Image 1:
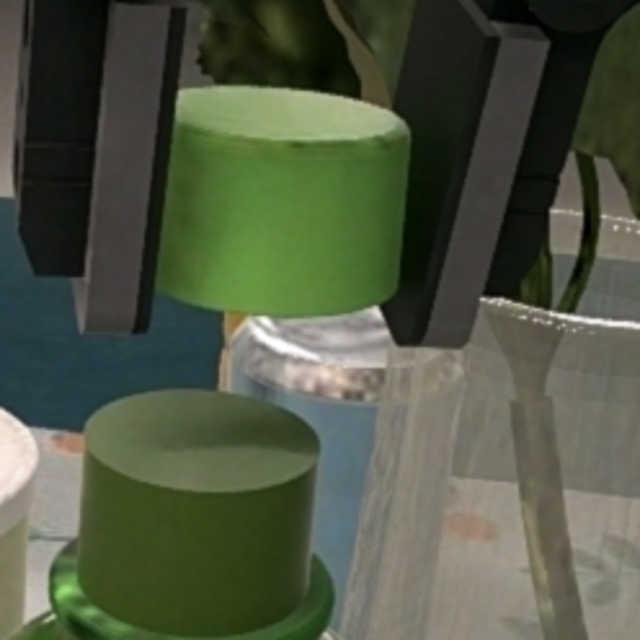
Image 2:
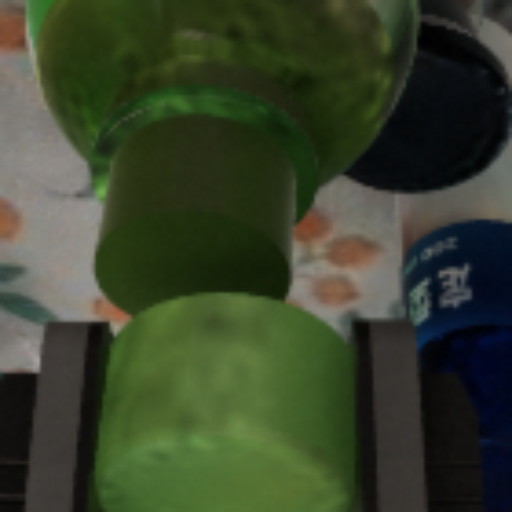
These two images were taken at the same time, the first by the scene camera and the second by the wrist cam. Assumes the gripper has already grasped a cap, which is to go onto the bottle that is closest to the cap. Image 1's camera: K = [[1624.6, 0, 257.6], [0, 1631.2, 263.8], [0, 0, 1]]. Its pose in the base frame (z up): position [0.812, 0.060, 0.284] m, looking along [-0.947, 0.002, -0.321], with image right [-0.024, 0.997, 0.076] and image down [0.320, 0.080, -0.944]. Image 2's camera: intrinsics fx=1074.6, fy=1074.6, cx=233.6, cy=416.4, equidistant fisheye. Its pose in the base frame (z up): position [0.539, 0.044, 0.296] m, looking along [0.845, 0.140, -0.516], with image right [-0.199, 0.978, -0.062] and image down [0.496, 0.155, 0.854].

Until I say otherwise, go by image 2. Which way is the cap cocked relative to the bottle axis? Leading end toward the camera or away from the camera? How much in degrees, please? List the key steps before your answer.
Leading end at (232, 370)
10 mm back along its center line: (227, 442)
If it were straight, that would be at (226, 443)
The difference has a component of 1.0 px toward the camera
At about 4.39 px/mm, that's 1.0 / 4.39 = 0.2 mm
Its back end leans asin(0.2 / 10) = 1° that way, so its leading end points away from the camera
Final answer: away, 1 degree
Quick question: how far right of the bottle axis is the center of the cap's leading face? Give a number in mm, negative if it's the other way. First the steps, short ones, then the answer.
Leading end at (232, 370), bottle at (192, 276)
Gap along the axis ≈ 17.4 mm
Pushed straight on, it lands at (241, 256)
Its miss has a component of 46.8 px right
Scale that way ≈ 7.77 px/mm
Offset = 46.8 / 7.77 = 6.0 mm
Final answer: 6.0
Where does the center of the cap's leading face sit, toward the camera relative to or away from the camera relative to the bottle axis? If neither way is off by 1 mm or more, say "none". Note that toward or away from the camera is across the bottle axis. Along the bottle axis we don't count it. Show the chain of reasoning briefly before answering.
Image 2: leading end at (232, 370), bottle at (192, 276)
Image 1: leading end at (264, 273), bottle at (202, 436)
Let g be the gap along the axis, d the offset away from image 2's camera, and s the offset to the right in image 2
s ≈ 6.0 mm
In image 2 it looks 10.4 mm out along the axis: 0.78 g + 0.62 d - 0.02 s = 10.4
In image 1 it looks 18.1 mm out along the axis: 0.91 g - 0.42 d + 0.04 s = 18.1
Solving: g = 17.4 mm, d = -4.9 mm
Final answer: toward
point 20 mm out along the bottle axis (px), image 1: (215, 263)
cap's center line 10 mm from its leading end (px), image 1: (271, 184)
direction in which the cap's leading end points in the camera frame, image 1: [-0.07, 0.95, 0.30]
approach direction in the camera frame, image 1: [-0.08, 0.94, 0.32]
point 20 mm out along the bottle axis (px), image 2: (178, 406)
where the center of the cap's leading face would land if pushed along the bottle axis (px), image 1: (252, 419)
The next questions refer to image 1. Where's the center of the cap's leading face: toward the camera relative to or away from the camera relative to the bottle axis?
away
